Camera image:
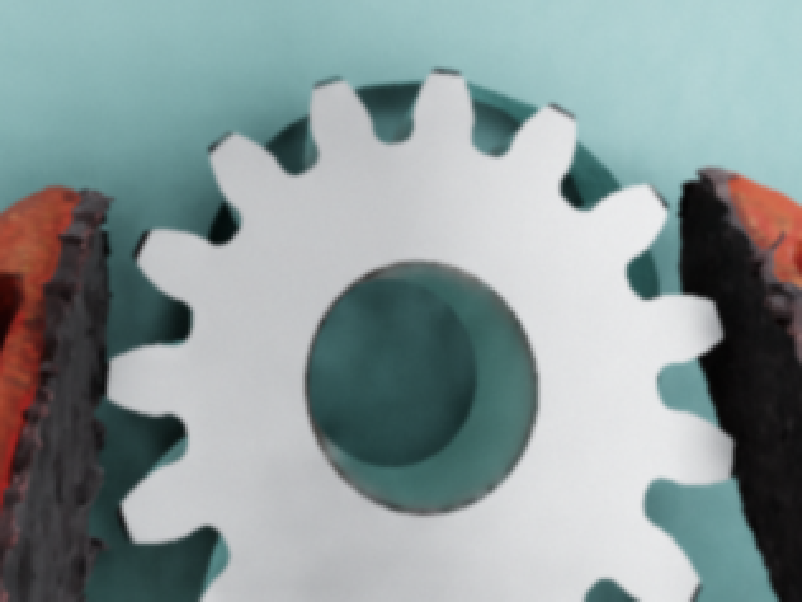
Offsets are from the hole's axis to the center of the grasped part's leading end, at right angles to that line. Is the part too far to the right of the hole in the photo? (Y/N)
N
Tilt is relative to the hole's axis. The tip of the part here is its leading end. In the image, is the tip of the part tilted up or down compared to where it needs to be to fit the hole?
down
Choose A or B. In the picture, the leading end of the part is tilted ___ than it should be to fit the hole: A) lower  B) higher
A
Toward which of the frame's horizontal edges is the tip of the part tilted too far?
Toward the bottom edge
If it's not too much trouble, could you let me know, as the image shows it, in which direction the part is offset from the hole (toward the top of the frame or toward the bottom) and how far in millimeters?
Toward the bottom of the frame, 3.4 mm
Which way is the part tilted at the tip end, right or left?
Right
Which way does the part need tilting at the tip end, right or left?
Left
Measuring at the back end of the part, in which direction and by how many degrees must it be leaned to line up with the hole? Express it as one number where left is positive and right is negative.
-3°
